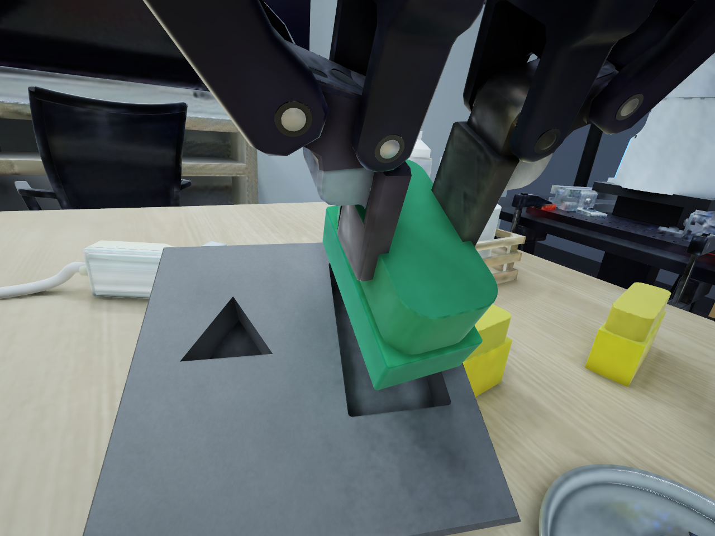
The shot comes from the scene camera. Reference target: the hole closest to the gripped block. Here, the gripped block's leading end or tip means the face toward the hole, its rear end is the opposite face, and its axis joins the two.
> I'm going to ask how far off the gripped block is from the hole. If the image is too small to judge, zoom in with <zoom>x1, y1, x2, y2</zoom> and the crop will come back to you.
<zoom>250, 180, 580, 510</zoom>
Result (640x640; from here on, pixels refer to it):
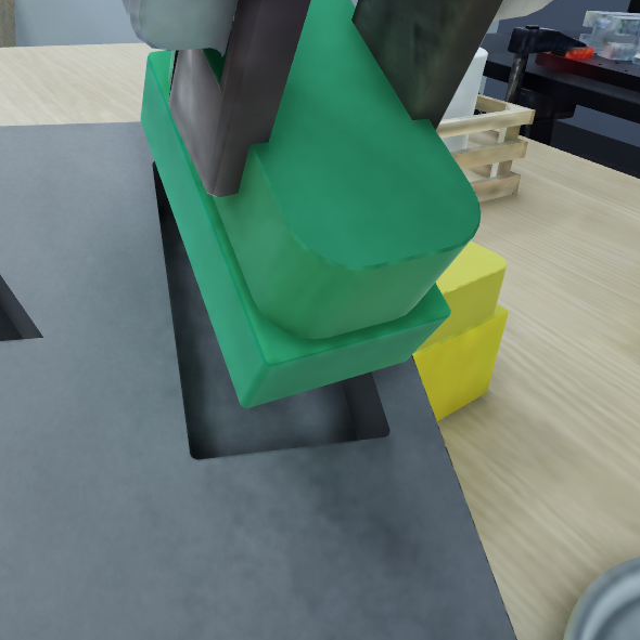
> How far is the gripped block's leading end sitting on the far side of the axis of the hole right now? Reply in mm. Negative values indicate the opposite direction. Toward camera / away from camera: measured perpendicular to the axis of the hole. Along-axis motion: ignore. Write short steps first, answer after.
Leading end at [262, 227], hole at [256, 280]
Gap along the axis ≈ 12.7 mm
Pushed straight in, it lands at [252, 265]
Its miss has a component of 13.4 px further from the camera
Scale that way ≈ 4.1 px/mm
Offset = 13.4 / 4.1 = 3.3 mm
Final answer: +3.3
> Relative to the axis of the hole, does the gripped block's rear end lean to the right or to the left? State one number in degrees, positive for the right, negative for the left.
+4
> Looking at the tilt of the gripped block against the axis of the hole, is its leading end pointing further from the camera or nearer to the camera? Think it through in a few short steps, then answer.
Leading end at [262, 227]
30 mm back along its center line: [302, 123]
If it were straight, that would be at [292, 112]
The difference has a component of 7.9 px nearer to the camera
At about 4.3 px/mm, that's 7.9 / 4.3 = 1.8 mm
Its rear end leans asin(1.8 / 30) = 3° that way, so its leading end points further from the camera
Final answer: Further
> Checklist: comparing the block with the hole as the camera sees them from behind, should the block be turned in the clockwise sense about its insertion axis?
Yes
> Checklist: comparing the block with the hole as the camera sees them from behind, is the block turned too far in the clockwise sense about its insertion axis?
No
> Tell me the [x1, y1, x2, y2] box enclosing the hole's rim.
[151, 154, 392, 460]
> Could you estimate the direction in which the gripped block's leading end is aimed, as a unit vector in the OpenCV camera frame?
[-0.15, 0.60, 0.79]
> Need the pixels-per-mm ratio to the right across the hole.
5.0
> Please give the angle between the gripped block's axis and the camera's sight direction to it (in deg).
35°
